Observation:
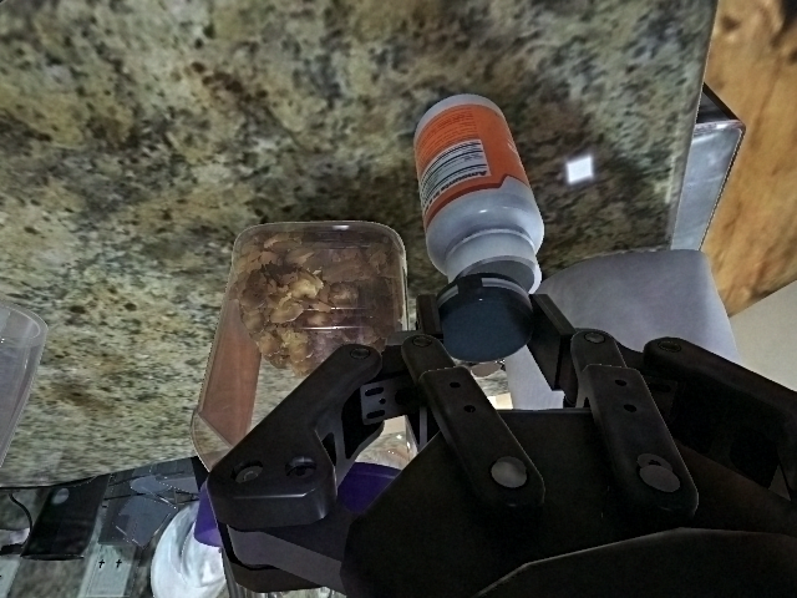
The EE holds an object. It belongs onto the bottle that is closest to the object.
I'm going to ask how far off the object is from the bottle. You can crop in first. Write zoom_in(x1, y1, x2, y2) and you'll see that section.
zoom_in(370, 160, 610, 400)
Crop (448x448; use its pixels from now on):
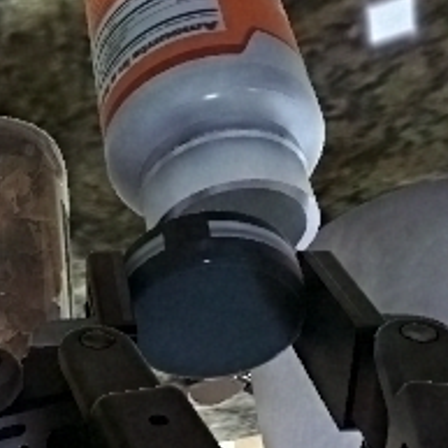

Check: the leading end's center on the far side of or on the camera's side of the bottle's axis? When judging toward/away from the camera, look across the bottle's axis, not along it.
far side

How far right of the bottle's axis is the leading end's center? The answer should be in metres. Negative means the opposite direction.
-0.008

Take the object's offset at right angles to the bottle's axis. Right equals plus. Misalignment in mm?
-8 mm

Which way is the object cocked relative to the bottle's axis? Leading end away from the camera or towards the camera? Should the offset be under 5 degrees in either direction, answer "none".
away

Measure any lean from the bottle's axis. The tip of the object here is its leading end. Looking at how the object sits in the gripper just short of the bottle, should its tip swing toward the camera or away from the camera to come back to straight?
Its tip should swing 9.5° toward the camera.
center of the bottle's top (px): (233, 235)
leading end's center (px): (204, 276)
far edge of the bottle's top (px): (242, 281)
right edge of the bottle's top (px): (320, 216)
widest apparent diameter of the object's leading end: 182 px
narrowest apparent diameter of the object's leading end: 122 px
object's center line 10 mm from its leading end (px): (211, 310)
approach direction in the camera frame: [-0.05, -0.80, 0.59]
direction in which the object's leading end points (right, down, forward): [0.00, -0.70, 0.71]
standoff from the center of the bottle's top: 0.006 m
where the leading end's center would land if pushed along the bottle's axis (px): (200, 254)
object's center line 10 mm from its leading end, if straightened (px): (212, 315)
